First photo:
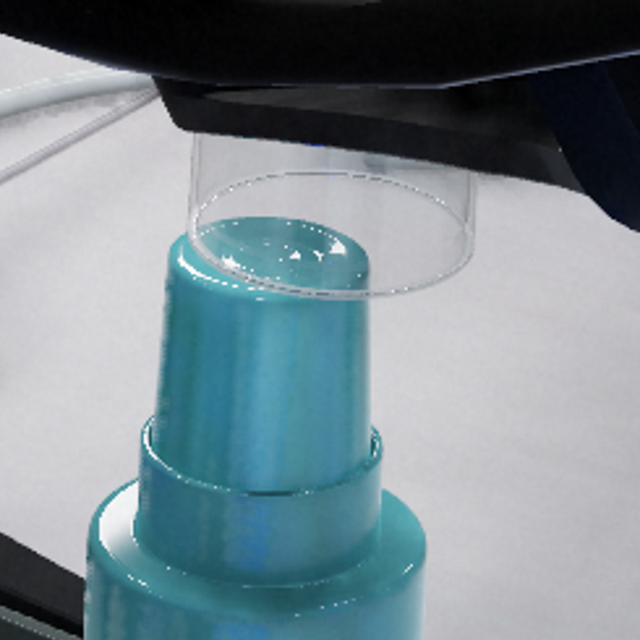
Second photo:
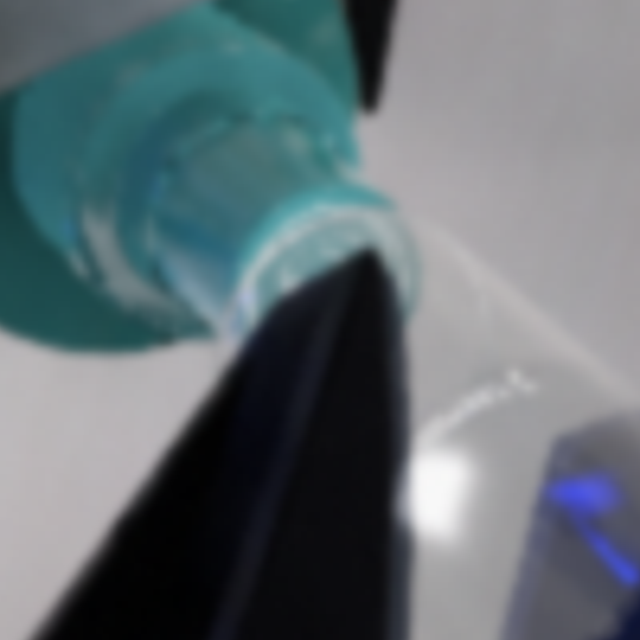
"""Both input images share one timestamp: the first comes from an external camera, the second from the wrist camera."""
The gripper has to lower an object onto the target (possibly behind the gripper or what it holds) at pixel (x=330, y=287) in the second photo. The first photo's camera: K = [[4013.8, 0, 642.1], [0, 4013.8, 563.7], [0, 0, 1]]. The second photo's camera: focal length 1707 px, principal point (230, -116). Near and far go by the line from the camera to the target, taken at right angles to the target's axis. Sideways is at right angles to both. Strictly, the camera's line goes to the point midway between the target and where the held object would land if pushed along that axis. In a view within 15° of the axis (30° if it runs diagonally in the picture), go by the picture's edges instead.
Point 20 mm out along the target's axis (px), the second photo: (460, 404)
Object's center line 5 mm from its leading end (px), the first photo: (334, 171)
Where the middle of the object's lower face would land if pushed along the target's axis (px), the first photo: (330, 255)
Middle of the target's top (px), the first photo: (269, 253)

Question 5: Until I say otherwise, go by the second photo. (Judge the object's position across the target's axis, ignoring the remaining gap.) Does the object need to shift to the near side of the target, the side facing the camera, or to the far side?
near

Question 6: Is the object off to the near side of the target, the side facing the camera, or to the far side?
far

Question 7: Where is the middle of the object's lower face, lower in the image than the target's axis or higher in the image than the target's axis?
Lower

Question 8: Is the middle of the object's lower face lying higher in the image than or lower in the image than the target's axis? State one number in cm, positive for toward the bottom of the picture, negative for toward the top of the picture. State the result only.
0.21
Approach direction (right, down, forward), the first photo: [-0.08, 0.87, 0.48]
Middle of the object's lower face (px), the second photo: (355, 352)
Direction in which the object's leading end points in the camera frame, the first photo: [-0.09, 0.86, 0.50]
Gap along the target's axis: 0.16 cm
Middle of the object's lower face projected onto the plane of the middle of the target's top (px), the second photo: (346, 343)
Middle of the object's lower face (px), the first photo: (331, 235)
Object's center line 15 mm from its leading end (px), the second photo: (447, 448)
